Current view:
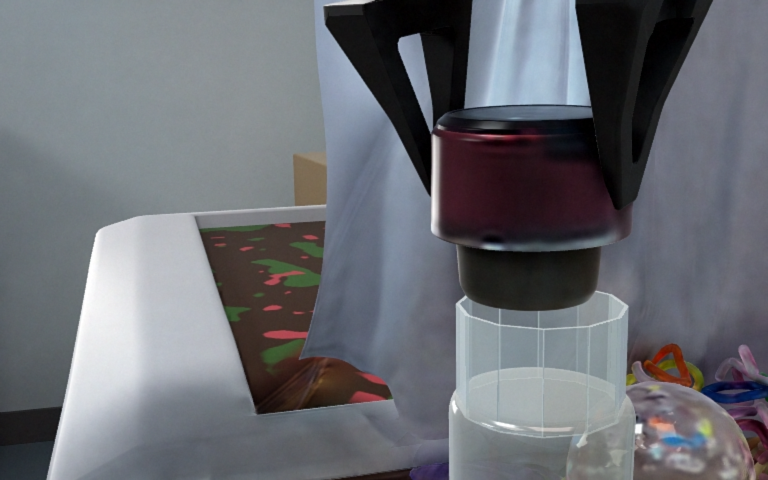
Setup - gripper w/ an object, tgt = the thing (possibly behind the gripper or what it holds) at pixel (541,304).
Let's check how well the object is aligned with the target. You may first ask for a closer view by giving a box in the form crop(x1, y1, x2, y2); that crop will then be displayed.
crop(360, 0, 730, 370)
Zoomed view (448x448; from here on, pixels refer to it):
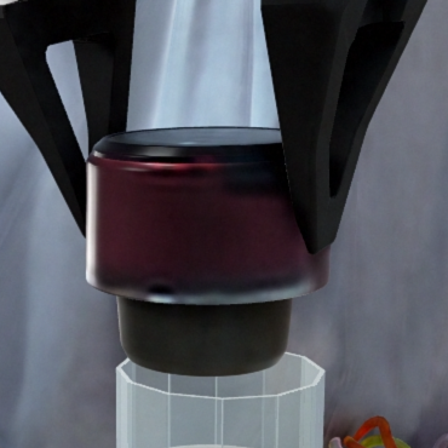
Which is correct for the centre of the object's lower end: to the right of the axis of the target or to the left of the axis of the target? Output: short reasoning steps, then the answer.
Bottom at [203, 356], target at [219, 369]
Gap along the axis ≈ 5.8 mm
Pushed straight in, it lands at [202, 375]
Its miss has a component of 17.0 px to the left
Scale that way ≈ 3.38 px/mm
Offset = 17.0 / 3.38 = 5.0 mm
=> Left
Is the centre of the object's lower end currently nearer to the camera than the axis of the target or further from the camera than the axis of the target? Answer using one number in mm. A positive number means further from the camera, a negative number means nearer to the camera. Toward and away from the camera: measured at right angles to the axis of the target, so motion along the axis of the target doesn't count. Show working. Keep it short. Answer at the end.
Bottom at [203, 356], target at [219, 369]
Gap along the axis ≈ 5.8 mm
Pushed straight in, it lands at [202, 375]
Its miss has a component of 6.8 px nearer to the camera
Scale that way ≈ 0.91 px/mm
Offset = 6.8 / 0.91 = 7.5 mm
=> -7.5
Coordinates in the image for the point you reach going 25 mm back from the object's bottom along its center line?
[204, 273]
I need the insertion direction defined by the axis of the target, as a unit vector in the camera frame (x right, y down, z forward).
[0.02, 0.98, 0.21]
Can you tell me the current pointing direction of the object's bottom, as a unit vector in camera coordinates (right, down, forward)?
[0.02, 0.98, 0.21]
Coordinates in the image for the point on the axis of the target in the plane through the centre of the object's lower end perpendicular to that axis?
[220, 350]
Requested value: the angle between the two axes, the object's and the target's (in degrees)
0
